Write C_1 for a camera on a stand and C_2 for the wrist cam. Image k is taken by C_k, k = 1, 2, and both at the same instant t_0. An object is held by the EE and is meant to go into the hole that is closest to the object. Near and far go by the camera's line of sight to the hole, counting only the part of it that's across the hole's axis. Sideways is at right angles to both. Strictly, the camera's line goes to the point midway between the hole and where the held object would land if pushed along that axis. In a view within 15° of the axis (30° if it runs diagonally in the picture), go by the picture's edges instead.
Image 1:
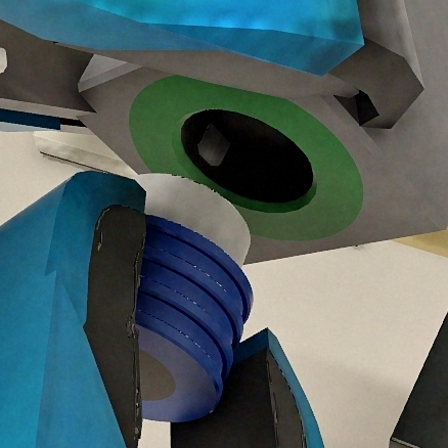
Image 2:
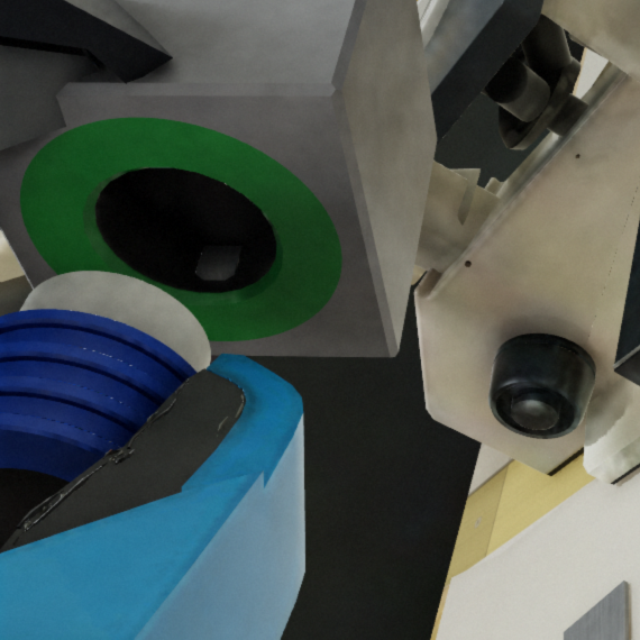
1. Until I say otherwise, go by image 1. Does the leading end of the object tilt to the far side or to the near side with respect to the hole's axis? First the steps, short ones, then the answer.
If it were straight, the object would be seen about 61° from end-on
It's seen about 56° from end-on
Its rear end leans 61 - 56 = 5° to the near side, so its leading end points to the far side
So: Far side
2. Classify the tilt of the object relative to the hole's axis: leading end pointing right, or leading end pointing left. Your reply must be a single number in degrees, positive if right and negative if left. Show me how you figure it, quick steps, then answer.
Leading end at x=182, y=218
20 mm back along its center line: x=151, y=292
If it were straight, that would be at x=145, y=293
The difference has a component of 4.8 px right
At about 4.76 px/mm, that's 4.8 / 4.76 = 1.0 mm
Its rear end leans asin(1.0 / 20) = 3° that way, so its leading end points left
So: -3
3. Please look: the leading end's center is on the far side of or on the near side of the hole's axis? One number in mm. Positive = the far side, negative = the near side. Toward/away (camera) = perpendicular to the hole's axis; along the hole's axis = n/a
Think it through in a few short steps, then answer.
Image 1: leading end at x=182, y=218, hole at x=243, y=162
Image 2: leading end at x=119, y=335, hole at x=183, y=239
Let g be the gap along the axis, d the offset away from image 1's camera, and s the offset to the right in image 1
s ≈ -6.8 mm
In image 1 it looks 17.0 mm out along the axis: 0.84 g + 0.55 d + 0.01 s = 17.0
In image 2 it looks -4.6 mm across the axis (right is positive): 0.86 d + 0.5 s = -4.6
Solving: g = 21.2 mm, d = -1.4 mm
So: -1.4
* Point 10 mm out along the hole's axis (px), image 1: x=227, y=195
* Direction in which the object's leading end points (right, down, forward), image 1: [0.30, -0.77, 0.57]
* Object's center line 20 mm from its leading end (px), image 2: x=79, y=422
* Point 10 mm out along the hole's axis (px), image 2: x=169, y=279
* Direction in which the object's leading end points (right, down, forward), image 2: [0.03, -0.67, 0.74]
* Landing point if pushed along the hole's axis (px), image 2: x=152, y=248
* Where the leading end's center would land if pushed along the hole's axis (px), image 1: x=217, y=146
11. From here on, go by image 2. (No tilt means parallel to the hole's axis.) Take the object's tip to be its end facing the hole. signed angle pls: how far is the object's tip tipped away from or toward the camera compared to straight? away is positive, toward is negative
+5°
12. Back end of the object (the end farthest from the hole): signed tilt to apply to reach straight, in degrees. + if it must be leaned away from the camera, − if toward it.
5°
